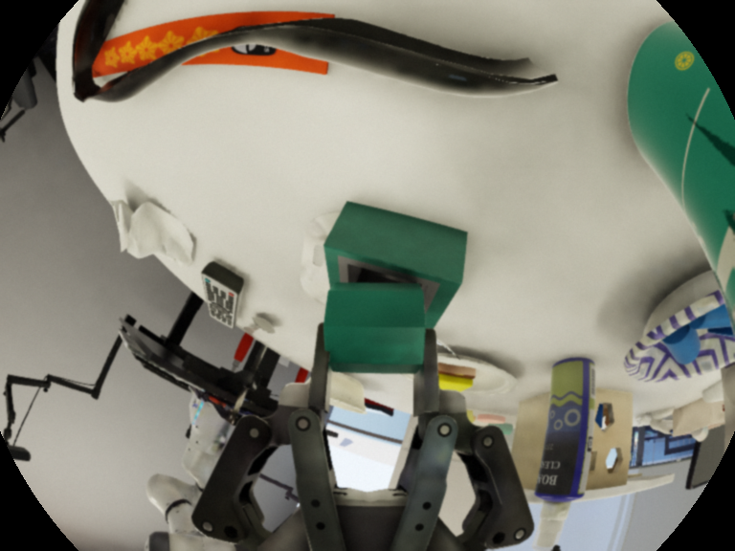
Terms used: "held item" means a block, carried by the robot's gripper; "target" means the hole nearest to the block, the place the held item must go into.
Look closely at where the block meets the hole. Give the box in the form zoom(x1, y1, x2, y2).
zoom(250, 150, 510, 410)
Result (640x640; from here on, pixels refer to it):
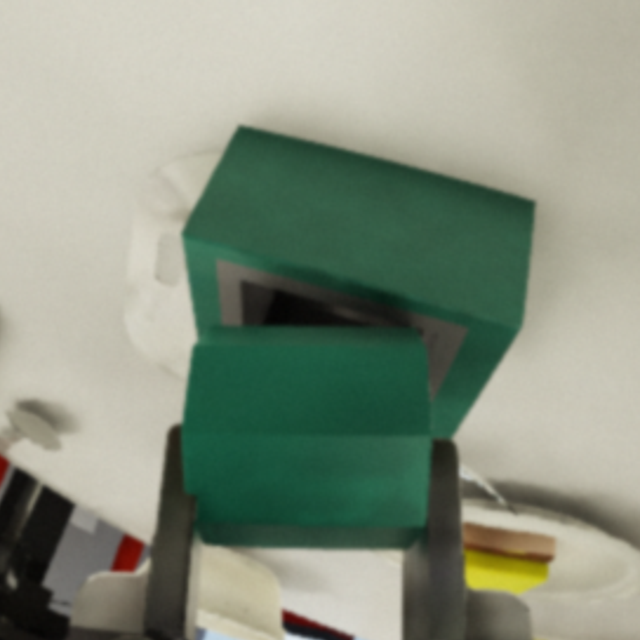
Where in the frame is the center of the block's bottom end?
[313, 348]
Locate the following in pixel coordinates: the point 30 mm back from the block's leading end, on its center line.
[308, 490]
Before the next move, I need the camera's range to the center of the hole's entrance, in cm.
14.9 cm
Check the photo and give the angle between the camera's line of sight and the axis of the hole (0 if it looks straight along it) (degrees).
61 deg
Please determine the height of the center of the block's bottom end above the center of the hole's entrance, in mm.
6 mm
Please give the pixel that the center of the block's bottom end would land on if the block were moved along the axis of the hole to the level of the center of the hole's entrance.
[321, 324]
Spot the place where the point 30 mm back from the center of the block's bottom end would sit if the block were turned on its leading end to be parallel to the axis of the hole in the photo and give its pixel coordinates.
[267, 484]
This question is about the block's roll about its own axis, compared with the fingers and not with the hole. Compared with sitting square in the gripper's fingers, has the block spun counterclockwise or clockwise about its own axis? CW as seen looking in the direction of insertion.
Counterclockwise
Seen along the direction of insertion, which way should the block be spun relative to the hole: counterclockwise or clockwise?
It should be spun clockwise.
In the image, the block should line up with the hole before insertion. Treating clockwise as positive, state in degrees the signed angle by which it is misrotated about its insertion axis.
-5°
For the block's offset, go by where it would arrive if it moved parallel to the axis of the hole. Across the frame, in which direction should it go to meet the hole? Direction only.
right
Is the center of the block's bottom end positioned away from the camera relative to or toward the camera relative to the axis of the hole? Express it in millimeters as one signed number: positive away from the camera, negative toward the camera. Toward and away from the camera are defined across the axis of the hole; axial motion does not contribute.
-11
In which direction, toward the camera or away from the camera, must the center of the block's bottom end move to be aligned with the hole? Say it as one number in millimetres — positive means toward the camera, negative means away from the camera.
-11
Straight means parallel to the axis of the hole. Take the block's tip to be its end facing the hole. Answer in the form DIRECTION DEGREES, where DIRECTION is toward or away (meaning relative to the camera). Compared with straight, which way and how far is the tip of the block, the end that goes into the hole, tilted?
away 3
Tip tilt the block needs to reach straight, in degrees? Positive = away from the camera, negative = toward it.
-3°
